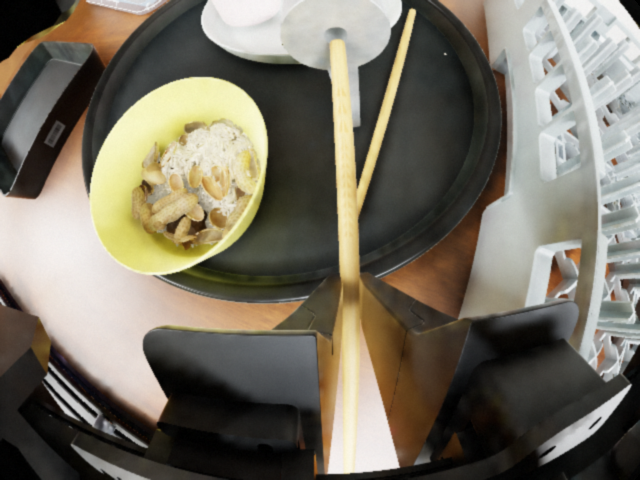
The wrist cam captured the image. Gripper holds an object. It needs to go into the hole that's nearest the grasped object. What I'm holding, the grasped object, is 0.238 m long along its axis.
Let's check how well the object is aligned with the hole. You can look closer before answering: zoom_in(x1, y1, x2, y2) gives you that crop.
zoom_in(290, 0, 390, 100)
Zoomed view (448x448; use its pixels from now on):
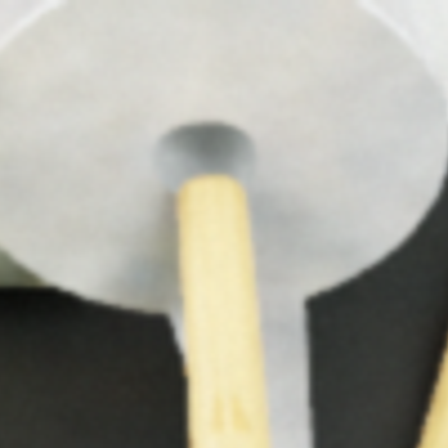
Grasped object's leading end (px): (211, 191)
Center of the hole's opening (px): (204, 160)
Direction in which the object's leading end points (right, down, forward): [-0.04, -1.00, -0.04]
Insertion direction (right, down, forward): [-0.03, -0.99, 0.14]
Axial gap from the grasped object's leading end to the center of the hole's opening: 0.0005 m
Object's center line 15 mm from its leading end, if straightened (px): (221, 289)
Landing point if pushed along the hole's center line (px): (210, 187)
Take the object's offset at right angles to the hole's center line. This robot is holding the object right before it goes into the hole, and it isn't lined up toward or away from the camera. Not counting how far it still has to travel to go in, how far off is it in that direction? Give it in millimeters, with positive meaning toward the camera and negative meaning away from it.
-3.9 mm
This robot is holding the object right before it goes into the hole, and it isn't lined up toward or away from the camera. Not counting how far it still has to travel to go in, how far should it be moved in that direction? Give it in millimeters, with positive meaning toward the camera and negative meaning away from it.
+3.9 mm
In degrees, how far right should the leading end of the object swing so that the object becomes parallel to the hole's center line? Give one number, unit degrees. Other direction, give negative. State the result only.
-1
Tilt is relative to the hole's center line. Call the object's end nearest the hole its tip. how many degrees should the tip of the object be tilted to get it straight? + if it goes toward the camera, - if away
-10°
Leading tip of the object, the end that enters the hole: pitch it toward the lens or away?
Away
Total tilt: 10°
